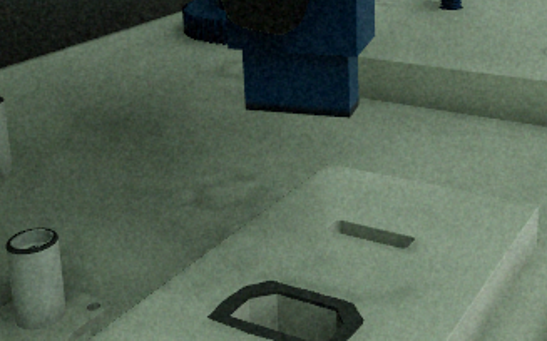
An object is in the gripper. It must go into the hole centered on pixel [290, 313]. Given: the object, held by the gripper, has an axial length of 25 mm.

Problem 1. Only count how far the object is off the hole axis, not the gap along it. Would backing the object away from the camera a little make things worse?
Yes

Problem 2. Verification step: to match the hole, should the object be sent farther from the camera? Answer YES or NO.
NO

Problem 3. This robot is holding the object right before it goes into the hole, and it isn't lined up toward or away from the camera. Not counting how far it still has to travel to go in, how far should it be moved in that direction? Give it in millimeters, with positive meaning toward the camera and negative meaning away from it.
+10 mm

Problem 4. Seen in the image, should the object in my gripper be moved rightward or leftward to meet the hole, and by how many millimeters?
Leftward, 4 mm

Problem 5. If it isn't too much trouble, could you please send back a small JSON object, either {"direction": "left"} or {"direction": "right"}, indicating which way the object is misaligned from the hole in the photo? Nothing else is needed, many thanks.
{"direction": "right"}
